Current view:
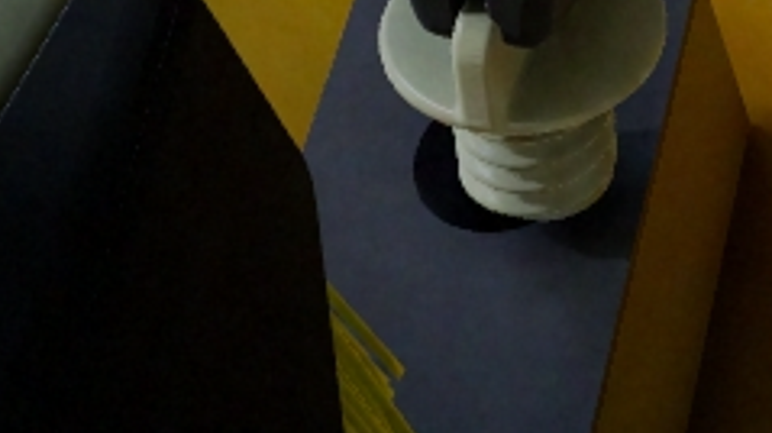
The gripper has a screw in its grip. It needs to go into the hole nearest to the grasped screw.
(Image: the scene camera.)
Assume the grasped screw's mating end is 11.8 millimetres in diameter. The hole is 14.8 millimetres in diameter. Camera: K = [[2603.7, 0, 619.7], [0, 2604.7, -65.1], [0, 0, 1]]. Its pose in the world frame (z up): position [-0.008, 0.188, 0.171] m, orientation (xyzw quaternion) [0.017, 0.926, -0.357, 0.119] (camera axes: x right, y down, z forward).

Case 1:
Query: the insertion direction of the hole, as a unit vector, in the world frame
[0.00, 0.00, -1.00]
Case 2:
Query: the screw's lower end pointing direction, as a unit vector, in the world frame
[0.16, 0.11, -0.98]
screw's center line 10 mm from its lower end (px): (526, 77)
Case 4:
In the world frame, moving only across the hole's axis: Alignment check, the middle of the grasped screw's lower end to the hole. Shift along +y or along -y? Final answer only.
-y
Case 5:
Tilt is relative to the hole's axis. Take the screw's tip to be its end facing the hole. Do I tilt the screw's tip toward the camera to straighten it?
No.
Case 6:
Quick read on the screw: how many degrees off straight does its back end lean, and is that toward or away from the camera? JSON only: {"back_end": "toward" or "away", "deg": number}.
{"back_end": "away", "deg": 2}
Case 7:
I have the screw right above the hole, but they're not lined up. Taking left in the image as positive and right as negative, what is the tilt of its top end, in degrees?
-11°
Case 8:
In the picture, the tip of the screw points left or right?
left
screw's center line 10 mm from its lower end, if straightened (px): (502, 90)
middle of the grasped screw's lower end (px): (537, 173)
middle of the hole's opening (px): (506, 152)
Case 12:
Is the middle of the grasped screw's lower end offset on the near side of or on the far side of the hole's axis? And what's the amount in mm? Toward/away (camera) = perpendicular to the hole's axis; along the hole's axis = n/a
near side, 5.5 mm
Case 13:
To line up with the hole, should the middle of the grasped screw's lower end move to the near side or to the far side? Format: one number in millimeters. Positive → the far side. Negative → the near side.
5.5
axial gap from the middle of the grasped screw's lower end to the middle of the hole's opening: 2.8 mm
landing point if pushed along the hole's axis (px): (547, 195)
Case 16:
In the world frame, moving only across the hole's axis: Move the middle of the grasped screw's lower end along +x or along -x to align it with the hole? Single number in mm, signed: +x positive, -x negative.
3.6
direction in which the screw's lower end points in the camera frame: [0.06, 0.75, 0.66]
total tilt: 11°
